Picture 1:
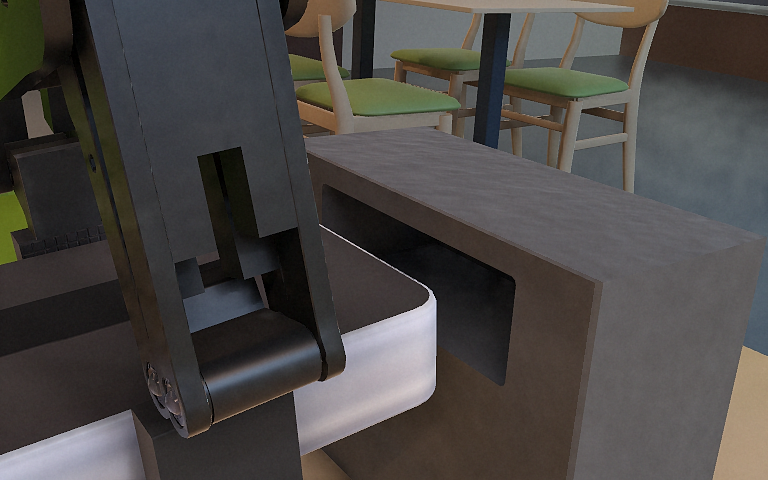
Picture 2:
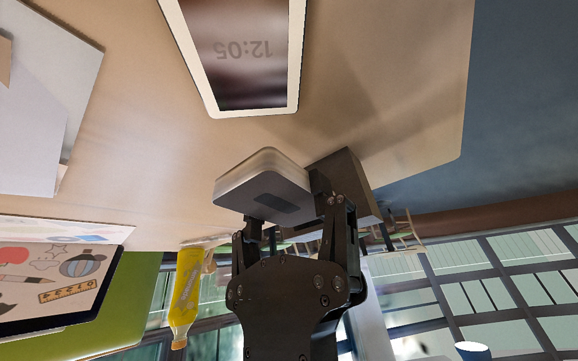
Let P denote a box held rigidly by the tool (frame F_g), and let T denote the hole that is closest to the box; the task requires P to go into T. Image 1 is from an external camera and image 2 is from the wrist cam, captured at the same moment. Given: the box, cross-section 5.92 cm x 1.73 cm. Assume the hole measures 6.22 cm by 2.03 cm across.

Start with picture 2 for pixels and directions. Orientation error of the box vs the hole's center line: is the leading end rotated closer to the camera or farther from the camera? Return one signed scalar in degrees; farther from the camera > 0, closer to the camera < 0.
-2.9

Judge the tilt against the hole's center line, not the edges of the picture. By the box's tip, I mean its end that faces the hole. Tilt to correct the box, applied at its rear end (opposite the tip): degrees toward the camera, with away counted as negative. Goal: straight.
2.9°

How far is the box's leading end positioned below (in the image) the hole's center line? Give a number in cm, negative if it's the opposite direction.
-0.01

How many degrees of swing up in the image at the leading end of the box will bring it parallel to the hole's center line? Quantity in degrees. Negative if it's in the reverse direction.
+4.0

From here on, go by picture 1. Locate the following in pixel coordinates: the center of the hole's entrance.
(401, 271)

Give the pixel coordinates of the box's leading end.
(353, 282)

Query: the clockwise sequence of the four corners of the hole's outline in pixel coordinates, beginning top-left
(322, 182), (516, 278), (504, 389), (320, 266)

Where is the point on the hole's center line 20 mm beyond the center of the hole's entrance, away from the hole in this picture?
(311, 291)

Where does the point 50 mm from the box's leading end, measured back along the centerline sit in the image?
(81, 368)

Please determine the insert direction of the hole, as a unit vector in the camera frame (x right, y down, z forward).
[0.83, -0.16, 0.54]

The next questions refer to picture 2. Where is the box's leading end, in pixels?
(311, 212)

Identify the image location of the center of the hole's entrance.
(317, 214)

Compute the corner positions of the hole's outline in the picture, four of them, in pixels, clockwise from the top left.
(291, 213), (343, 194), (349, 215), (294, 231)

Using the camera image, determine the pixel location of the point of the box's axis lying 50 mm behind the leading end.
(276, 195)

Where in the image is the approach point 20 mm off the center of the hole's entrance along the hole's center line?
(306, 210)

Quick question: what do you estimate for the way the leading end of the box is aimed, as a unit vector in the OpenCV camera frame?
[0.62, 0.38, 0.68]

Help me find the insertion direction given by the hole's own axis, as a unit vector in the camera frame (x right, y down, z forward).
[0.61, 0.31, 0.72]

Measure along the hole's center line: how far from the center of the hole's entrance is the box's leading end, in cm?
1.10 cm

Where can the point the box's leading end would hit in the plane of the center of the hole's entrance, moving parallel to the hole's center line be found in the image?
(317, 214)

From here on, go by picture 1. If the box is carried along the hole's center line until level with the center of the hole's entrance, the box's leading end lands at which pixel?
(401, 272)
